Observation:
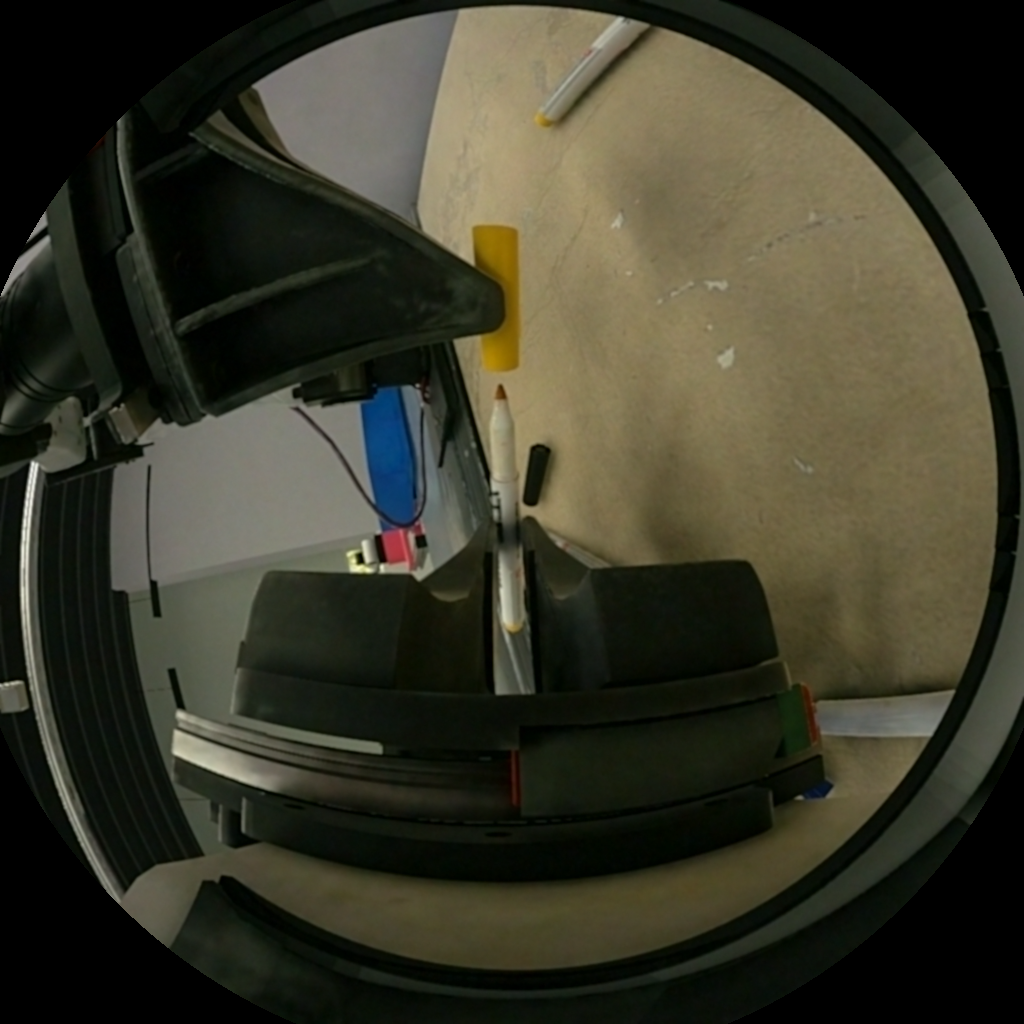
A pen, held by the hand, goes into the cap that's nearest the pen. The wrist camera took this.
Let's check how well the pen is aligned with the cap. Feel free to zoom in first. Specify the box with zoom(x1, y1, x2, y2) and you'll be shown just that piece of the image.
zoom(450, 330, 580, 460)
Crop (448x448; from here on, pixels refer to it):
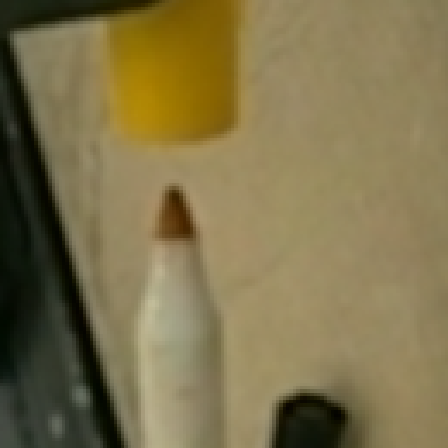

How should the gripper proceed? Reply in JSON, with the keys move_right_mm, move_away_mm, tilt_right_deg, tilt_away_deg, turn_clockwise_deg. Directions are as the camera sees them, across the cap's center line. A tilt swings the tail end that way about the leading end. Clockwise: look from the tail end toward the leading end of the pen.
{"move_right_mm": 0.6, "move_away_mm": 2.3, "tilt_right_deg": 0, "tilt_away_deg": -1, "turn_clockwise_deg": 0}
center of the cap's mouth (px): [177, 123]
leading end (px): [173, 186]
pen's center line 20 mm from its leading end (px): [183, 381]
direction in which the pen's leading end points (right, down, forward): [-0.03, -0.73, -0.68]
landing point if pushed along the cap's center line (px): [170, 133]
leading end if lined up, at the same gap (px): [179, 175]
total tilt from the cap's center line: 1°
